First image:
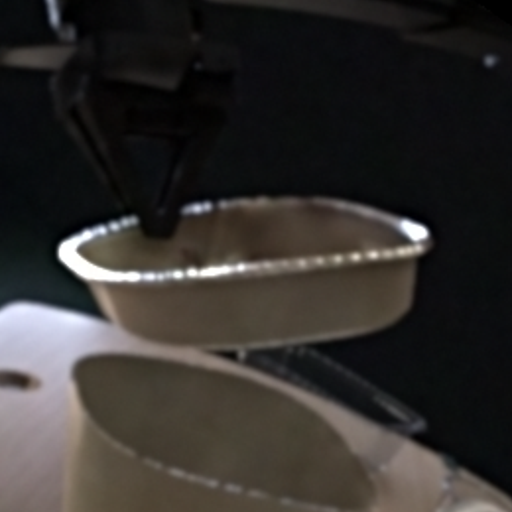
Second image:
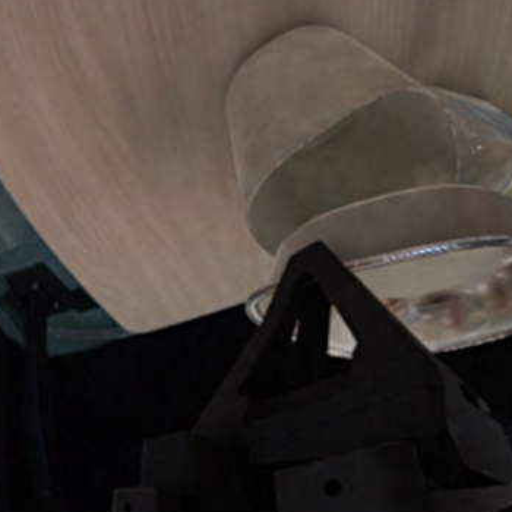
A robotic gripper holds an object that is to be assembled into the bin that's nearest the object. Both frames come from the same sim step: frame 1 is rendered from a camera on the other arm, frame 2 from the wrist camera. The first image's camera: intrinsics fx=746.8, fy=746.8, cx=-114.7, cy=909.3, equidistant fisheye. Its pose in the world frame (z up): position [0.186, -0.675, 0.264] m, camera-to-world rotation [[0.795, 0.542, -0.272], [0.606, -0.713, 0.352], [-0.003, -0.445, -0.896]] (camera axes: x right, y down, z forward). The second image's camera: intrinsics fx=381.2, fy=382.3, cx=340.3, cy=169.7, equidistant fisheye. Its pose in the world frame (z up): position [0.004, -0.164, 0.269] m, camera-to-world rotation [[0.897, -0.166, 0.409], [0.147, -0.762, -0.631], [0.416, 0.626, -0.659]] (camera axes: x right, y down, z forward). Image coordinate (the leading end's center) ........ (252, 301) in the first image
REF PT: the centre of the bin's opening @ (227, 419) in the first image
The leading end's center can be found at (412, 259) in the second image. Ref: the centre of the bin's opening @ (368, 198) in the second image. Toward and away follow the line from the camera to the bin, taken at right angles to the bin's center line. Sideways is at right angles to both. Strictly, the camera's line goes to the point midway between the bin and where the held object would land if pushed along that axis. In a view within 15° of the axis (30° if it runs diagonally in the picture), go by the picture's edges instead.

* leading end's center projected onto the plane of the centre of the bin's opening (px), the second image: (363, 187)
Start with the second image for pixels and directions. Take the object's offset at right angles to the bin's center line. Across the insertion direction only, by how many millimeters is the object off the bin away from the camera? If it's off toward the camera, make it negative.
-13 mm
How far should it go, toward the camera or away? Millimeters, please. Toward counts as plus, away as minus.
-13 mm
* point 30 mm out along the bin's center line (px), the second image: (391, 232)
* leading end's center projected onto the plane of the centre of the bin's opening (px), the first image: (222, 408)
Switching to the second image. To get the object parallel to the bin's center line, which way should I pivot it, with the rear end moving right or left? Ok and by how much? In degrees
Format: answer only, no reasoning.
right, 25°
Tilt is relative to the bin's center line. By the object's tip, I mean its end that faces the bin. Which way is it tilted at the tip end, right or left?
right
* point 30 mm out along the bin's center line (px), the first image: (243, 364)
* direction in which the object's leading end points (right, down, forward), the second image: [-0.01, -0.76, 0.65]
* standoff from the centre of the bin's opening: 58 mm
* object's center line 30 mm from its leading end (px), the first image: (237, 240)
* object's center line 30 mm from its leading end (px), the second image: (418, 312)
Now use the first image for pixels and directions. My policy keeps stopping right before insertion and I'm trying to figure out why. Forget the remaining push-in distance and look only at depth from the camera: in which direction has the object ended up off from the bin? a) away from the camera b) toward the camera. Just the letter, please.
a
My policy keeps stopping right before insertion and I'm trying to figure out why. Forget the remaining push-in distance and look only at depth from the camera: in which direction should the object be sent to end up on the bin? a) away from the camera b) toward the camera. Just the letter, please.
b
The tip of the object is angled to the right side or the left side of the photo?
It is angled to the right side.
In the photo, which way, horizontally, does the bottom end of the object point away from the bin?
Right
